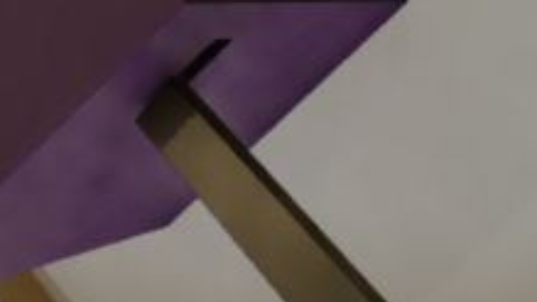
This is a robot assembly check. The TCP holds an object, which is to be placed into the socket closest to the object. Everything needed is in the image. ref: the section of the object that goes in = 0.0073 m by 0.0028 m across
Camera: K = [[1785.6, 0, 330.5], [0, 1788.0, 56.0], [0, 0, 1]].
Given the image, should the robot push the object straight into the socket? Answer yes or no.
No. Tilt the object's tail end 11° further from the camera, pivoting on its leading end. Roll it 7° clockwise, as seen from its tail end. Move the object 4 mm to the right and 4 mm further from the camera. Then guide it straight in.

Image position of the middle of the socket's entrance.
(190,72)

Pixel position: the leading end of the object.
(157,98)

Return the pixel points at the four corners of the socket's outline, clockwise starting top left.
(145,106), (214,39), (234,38), (167,103)

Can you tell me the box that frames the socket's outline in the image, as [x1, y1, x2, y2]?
[145, 38, 234, 106]

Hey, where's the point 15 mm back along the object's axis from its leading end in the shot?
(252,208)

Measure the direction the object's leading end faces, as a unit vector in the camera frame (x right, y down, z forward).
[-0.64, -0.69, 0.35]

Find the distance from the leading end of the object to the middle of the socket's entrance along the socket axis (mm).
1

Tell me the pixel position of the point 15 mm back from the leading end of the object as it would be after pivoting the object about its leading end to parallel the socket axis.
(254,215)

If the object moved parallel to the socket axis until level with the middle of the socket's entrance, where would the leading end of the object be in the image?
(152,92)

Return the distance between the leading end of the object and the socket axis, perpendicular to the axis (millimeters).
5
